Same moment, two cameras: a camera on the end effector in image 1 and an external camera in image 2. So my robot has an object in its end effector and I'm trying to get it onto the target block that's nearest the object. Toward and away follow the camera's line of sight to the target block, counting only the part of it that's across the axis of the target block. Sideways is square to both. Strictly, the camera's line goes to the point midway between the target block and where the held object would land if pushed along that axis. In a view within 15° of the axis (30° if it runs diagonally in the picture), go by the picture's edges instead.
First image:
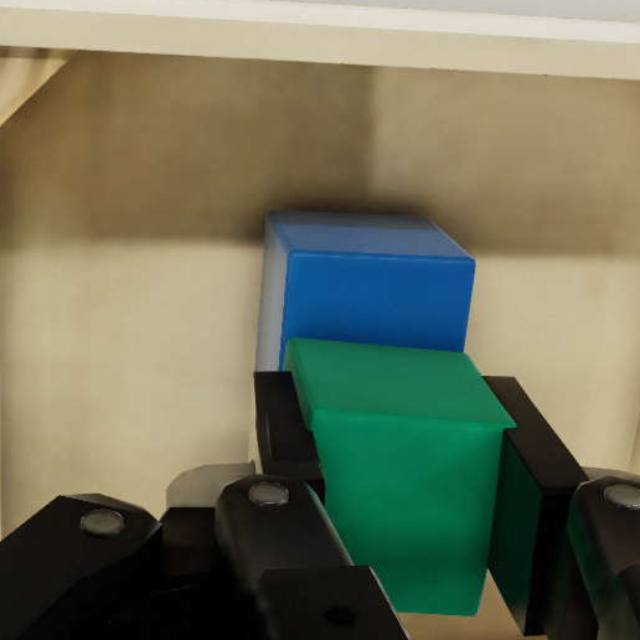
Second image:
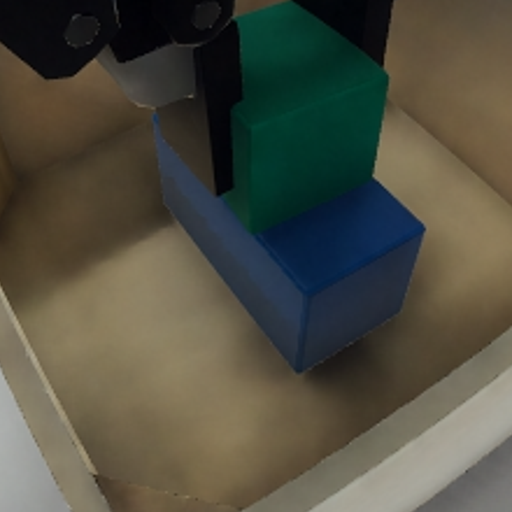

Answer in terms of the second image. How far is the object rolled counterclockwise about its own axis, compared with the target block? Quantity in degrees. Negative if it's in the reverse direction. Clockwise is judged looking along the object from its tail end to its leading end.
-3
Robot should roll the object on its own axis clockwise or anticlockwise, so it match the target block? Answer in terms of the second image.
anticlockwise
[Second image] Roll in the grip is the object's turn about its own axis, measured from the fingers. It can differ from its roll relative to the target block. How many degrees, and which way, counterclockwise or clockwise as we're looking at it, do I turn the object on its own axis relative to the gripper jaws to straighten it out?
5 degrees counterclockwise
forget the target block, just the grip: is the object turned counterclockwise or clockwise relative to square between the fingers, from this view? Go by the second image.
clockwise
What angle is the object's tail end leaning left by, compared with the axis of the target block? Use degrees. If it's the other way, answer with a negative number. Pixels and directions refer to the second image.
0
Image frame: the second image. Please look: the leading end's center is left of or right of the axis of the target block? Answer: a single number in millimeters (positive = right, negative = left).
-0.8
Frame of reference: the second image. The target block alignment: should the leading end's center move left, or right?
right
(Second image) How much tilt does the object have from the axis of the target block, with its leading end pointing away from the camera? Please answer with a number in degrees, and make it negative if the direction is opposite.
0
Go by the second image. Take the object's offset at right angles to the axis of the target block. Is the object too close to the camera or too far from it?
Too far
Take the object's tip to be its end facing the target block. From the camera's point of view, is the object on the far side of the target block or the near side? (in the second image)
The far side
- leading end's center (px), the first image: (363, 432)
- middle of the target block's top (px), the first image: (364, 436)
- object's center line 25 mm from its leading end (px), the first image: (394, 507)
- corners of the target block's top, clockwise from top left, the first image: (286, 250), (479, 258), (432, 599), (259, 597)
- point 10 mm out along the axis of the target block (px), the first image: (375, 463)
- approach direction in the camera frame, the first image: [-0.07, -0.34, 0.94]
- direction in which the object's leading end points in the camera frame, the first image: [-0.08, -0.35, 0.93]
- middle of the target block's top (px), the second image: (279, 164)
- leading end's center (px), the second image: (275, 159)
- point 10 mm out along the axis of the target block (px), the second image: (279, 129)
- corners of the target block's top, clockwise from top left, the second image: (148, 113), (257, 66), (429, 226), (307, 299)
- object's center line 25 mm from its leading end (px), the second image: (276, 64)
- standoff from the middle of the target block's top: 0.7 mm
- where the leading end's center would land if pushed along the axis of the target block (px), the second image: (275, 162)
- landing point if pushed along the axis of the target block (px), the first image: (363, 430)
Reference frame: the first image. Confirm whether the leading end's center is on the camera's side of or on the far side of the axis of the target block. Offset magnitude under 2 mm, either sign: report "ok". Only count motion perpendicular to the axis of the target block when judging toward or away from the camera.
ok
